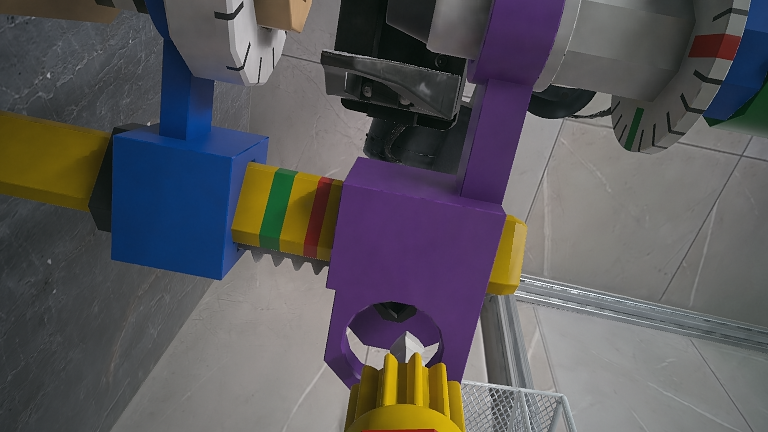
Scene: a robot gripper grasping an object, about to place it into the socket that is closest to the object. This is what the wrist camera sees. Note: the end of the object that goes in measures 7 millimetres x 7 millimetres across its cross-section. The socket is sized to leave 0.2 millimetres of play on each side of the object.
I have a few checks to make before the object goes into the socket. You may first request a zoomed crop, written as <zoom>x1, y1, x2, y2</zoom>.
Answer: <zoom>340, 242, 530, 432</zoom>
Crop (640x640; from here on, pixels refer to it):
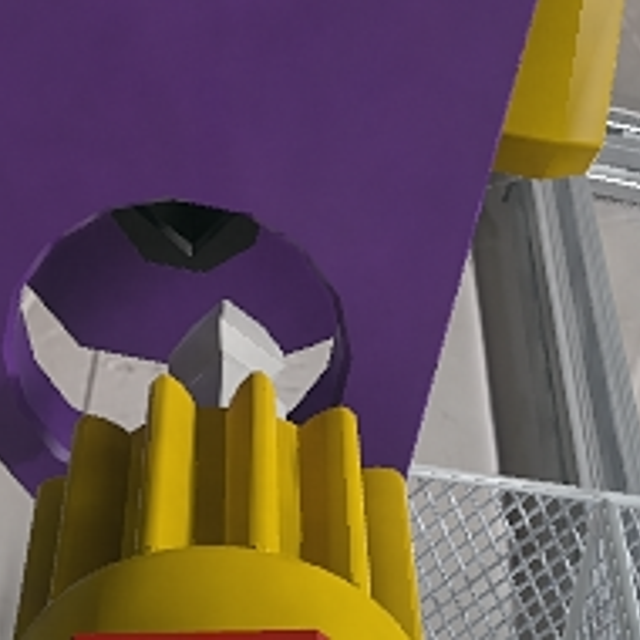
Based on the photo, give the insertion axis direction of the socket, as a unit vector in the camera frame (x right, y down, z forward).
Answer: [0.06, -0.30, 0.95]
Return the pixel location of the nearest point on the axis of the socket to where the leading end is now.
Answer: x=174, y=366
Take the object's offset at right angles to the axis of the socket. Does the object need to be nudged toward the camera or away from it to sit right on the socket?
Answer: Away from it
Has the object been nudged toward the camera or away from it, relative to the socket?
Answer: Toward it
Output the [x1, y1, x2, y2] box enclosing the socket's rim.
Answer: [135, 153, 243, 250]
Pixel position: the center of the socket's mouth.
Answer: x=189, y=202
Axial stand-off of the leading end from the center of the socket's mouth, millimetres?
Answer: 30.0 mm
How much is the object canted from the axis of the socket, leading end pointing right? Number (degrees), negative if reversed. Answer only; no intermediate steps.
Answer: -0.7
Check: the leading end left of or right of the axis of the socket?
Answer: Right
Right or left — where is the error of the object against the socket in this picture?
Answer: Right
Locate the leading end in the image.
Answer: x=226, y=327
